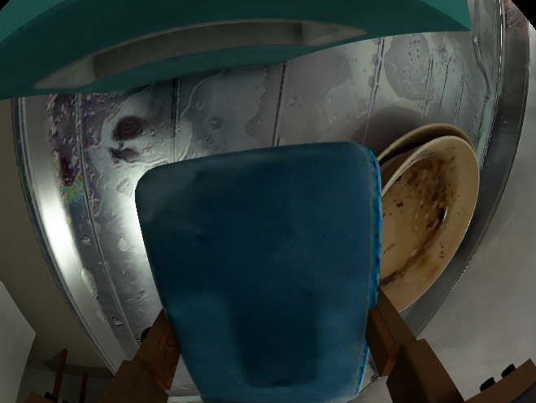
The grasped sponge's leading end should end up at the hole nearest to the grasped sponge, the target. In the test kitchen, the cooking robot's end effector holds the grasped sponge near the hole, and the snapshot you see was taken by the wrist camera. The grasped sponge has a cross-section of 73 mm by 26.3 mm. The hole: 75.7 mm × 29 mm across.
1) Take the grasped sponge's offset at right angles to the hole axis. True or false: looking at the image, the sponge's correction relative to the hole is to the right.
False

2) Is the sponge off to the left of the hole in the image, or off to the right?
It's off to the right.

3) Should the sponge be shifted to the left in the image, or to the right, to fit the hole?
It should be shifted to the left.

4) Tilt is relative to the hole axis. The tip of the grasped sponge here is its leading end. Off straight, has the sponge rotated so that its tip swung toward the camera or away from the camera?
Away from the camera
